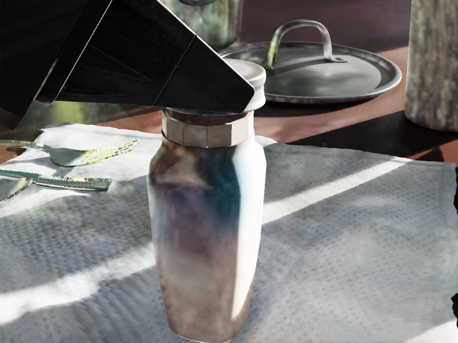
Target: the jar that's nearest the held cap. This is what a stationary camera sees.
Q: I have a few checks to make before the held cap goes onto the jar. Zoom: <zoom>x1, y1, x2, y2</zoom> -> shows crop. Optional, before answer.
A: <zoom>120, 20, 310, 210</zoom>
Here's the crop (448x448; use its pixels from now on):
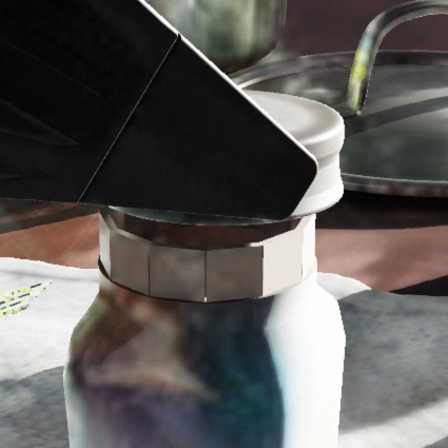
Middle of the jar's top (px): [207, 210]
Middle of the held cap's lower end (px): [218, 190]
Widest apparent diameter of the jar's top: 214 px
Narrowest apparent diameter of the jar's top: 74 px
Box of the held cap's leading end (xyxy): [93, 158, 342, 226]
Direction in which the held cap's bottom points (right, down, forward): [-0.01, 0.93, 0.37]
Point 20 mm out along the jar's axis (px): [206, 94]
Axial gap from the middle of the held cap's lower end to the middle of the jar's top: 2.0 mm
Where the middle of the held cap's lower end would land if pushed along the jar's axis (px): [218, 201]
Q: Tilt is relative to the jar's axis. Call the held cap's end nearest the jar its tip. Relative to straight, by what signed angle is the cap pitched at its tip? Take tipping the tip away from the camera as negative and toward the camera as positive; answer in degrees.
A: +4°
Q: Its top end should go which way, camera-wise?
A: Toward the camera.
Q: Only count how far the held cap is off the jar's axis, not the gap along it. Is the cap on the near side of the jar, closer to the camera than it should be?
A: No
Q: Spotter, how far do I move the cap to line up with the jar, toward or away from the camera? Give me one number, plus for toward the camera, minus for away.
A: +4.6 mm
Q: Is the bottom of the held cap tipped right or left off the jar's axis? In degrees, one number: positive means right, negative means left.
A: 0
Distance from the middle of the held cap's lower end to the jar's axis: 5.0 mm
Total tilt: 4°
